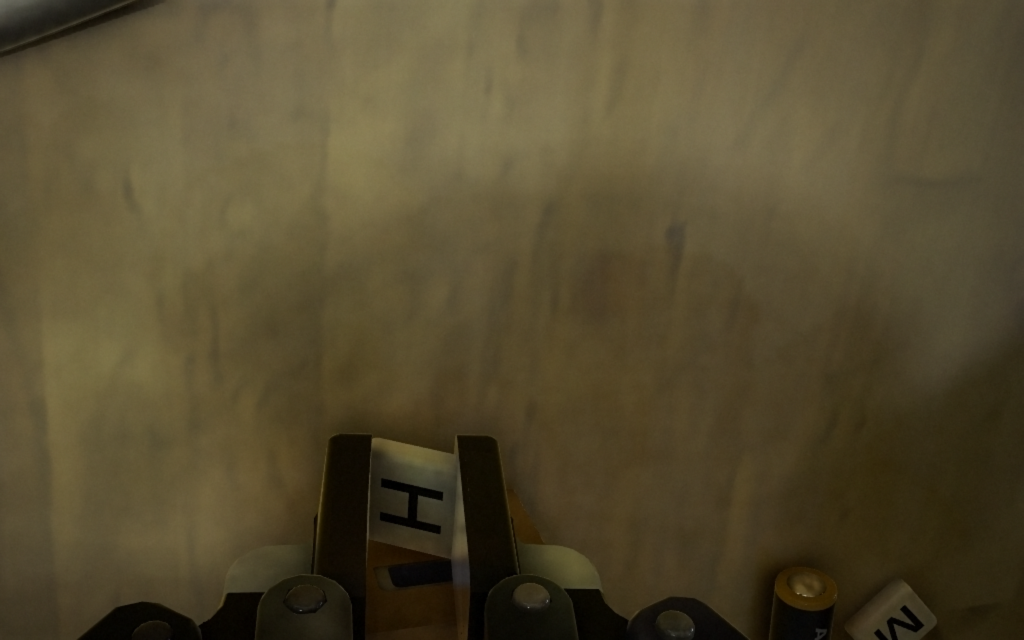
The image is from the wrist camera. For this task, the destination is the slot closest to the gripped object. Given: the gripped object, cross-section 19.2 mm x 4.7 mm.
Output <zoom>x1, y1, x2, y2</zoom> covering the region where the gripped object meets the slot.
<zoom>180, 300, 520, 640</zoom>
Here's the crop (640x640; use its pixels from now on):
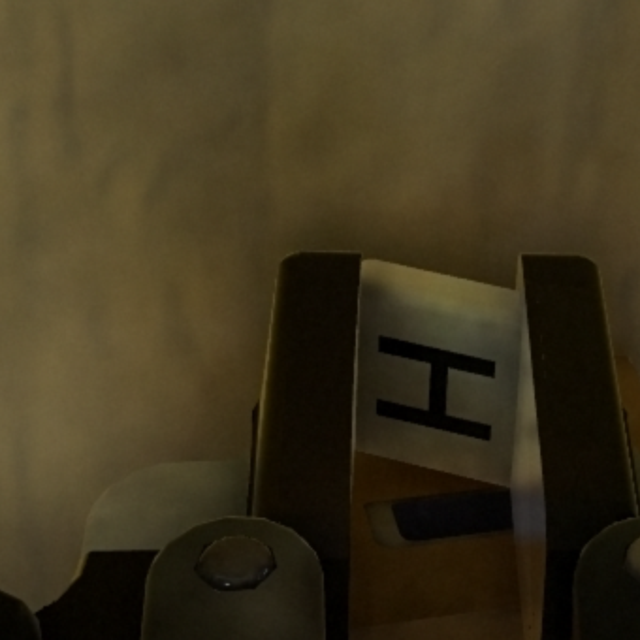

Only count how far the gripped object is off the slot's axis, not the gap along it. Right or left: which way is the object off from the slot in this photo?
It's off to the left.

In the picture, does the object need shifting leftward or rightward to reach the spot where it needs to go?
It needs shifting rightward.

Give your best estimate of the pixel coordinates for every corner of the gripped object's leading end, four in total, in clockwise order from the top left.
(352, 422), (540, 467), (525, 497), (333, 450)

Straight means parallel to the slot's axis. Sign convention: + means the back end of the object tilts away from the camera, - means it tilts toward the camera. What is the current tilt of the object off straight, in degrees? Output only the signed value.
-3.6

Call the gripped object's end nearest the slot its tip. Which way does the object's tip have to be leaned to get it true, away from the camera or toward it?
Toward

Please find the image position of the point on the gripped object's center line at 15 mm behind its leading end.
(444, 326)

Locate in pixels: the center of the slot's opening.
(501, 510)

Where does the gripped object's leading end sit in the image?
(437, 458)

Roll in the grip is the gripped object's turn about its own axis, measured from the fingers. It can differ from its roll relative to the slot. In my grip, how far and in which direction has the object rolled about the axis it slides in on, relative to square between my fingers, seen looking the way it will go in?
20.7° clockwise

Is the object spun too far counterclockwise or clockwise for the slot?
Clockwise

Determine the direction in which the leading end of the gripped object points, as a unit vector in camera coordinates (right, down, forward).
[-0.09, 0.90, 0.43]
